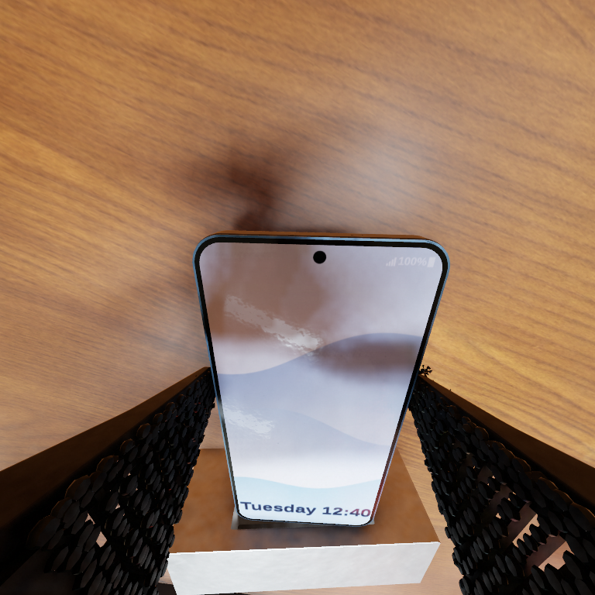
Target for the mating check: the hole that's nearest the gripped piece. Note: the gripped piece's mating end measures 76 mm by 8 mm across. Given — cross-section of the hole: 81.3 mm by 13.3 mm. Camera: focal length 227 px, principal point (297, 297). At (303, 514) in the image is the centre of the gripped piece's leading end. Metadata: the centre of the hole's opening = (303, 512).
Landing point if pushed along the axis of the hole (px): (303, 515)
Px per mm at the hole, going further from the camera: 2.1
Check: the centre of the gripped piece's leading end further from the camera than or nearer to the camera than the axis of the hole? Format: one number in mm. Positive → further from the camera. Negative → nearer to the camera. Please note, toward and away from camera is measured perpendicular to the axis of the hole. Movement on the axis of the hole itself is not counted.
-1.6
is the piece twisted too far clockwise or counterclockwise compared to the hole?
clockwise
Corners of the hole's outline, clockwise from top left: (235, 500), (367, 496), (375, 524), (230, 529)
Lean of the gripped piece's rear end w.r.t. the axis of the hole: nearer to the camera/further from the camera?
Nearer
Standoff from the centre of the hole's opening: 0.7 mm
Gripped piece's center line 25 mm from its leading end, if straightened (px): (305, 488)
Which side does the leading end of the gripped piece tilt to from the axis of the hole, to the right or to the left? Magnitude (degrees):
1° right
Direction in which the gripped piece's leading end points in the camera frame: [-0.02, 0.91, 0.41]
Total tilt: 2°
